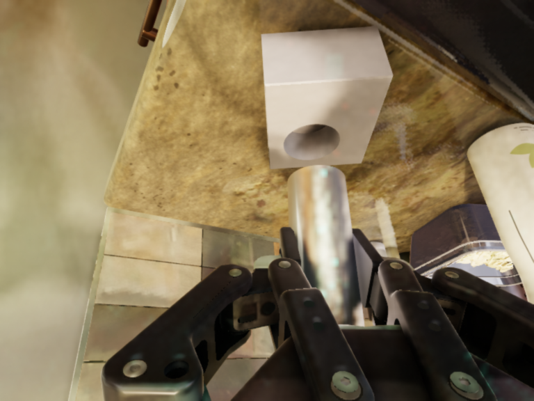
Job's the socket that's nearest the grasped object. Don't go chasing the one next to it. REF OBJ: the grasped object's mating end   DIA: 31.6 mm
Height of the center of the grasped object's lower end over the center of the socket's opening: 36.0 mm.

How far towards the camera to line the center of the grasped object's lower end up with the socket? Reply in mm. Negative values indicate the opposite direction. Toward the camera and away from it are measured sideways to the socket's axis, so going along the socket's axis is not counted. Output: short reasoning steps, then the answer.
Leading end at [316, 180], socket at [311, 143]
Gap along the axis ≈ 36.0 mm
Pushed straight in, it lands at [308, 129]
Its miss has a component of 14.5 px towards the camera
Scale that way ≈ 1.02 px/mm
Offset = 14.5 / 1.02 = 14.2 mm
=> -14.2
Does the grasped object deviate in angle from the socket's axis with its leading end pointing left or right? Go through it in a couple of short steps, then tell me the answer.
Leading end at [316, 180]
50 mm back along its center line: [323, 270]
If it were straight, that would be at [328, 269]
The difference has a component of 5.6 px left
At about 2.12 px/mm, that's 5.6 / 2.12 = 2.6 mm
Its tail end leans asin(2.6 / 50) = 3° that way, so its leading end points right
=> right
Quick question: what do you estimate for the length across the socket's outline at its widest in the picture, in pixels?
57 px
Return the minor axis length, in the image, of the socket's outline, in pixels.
35 px
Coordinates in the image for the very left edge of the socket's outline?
[283, 148]
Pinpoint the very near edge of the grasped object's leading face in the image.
[313, 164]
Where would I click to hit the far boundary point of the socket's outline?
[313, 159]
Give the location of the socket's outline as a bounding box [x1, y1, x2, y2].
[283, 124, 340, 160]
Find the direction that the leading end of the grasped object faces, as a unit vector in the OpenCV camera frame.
[0.00, -0.88, 0.47]
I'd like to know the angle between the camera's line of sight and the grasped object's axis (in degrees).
59 degrees
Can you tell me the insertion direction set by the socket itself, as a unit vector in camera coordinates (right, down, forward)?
[-0.05, -0.88, 0.48]
